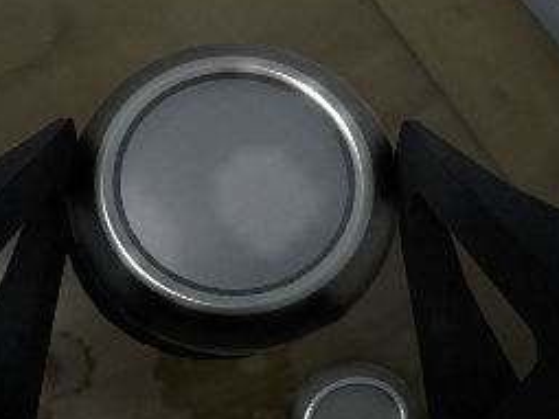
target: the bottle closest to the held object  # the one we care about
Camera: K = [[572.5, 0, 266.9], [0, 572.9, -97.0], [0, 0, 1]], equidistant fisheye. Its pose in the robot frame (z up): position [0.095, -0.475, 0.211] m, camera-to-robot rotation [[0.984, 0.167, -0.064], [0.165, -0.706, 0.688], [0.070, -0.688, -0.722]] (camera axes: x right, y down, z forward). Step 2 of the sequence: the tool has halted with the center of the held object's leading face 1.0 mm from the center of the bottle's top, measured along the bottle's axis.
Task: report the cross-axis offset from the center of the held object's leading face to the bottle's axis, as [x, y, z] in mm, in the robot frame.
[-3.6, -4.5, 0.0]

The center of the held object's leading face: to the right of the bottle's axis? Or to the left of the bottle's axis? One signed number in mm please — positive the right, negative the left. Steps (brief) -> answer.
Lower end at (234, 195), bottle at (211, 213)
Gap along the axis ≈ 1.0 mm
Pushed straight on, it lands at (234, 196)
Its miss has a component of 21.8 px to the right
Scale that way ≈ 5.14 px/mm
Offset = 21.8 / 5.14 = 4.2 mm
=> 4.2

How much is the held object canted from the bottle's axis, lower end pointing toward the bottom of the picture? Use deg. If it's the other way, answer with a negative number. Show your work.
Lower end at (234, 195)
10 mm back along its center line: (234, 181)
If it were straight, that would be at (235, 181)
The difference has a component of 0.2 px toward the top of the picture
At about 5.17 px/mm, that's 0.2 / 5.17 = 0.0 mm
Its tail end leans asin(0.0 / 10) = 0° that way
=> 0

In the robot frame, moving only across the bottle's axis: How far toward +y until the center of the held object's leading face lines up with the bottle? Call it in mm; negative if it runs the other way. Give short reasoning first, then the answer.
Move to the right ≈ -4.2 mm, along [0.99, 0.17, 0.00]
Move toward the bottom of the picture ≈ 3.8 mm, along [0.17, -0.99, 0.00]
y: -4.2 × 0.17 + 3.8 × -0.99 = -4.5 mm
=> -4.5

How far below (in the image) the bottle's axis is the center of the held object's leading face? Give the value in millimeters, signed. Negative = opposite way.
-3.8

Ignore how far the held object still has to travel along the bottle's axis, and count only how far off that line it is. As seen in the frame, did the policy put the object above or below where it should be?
Above

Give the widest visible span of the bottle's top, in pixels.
302 px

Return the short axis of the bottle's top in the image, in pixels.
278 px

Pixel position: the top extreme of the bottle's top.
(217, 79)

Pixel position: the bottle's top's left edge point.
(61, 199)

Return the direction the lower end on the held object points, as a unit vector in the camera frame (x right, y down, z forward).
[-0.05, 0.69, 0.72]

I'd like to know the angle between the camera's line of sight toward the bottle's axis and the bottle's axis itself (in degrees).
13 degrees
